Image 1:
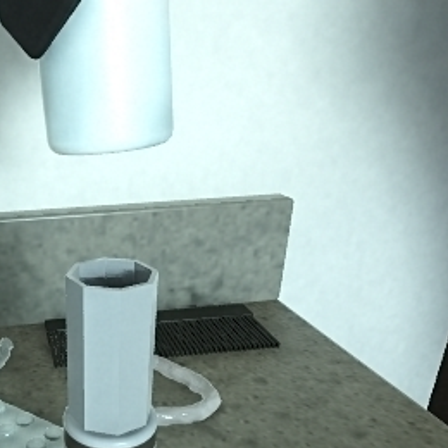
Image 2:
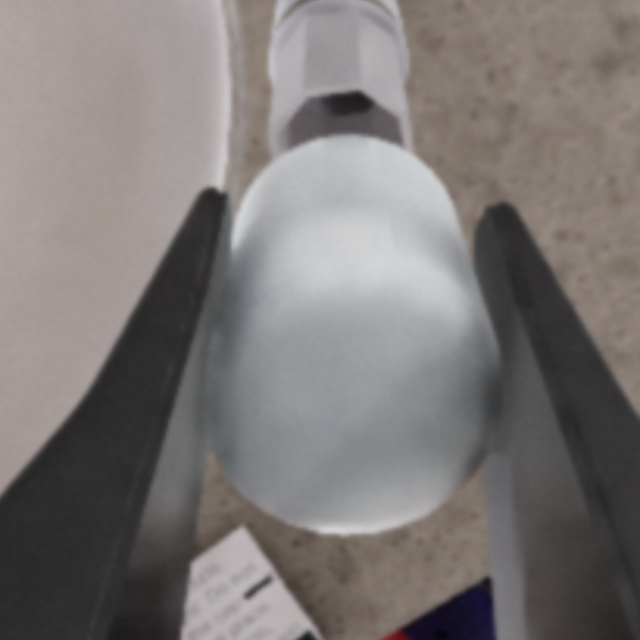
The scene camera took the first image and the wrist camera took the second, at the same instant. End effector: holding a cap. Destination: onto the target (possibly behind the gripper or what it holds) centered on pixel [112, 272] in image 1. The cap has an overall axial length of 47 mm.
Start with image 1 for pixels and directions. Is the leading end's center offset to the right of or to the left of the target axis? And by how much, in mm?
1 mm left
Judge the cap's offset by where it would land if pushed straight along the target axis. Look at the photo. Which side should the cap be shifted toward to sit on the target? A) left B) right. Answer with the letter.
B
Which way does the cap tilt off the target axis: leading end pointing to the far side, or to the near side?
near side
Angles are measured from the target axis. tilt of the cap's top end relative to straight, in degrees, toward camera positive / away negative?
-1.9°
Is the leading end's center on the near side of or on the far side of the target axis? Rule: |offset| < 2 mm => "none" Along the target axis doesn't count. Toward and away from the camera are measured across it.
none
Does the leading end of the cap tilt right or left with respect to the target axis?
right
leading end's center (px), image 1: (110, 146)
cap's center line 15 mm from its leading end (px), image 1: (105, 79)
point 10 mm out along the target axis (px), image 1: (112, 236)
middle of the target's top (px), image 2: (342, 151)
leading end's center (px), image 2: (347, 236)
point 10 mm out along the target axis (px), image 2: (343, 176)
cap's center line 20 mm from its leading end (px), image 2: (349, 296)
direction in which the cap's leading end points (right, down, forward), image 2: [-0.10, -0.25, 0.96]
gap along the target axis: 32 mm
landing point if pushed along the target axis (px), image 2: (343, 146)
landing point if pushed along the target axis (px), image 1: (109, 272)
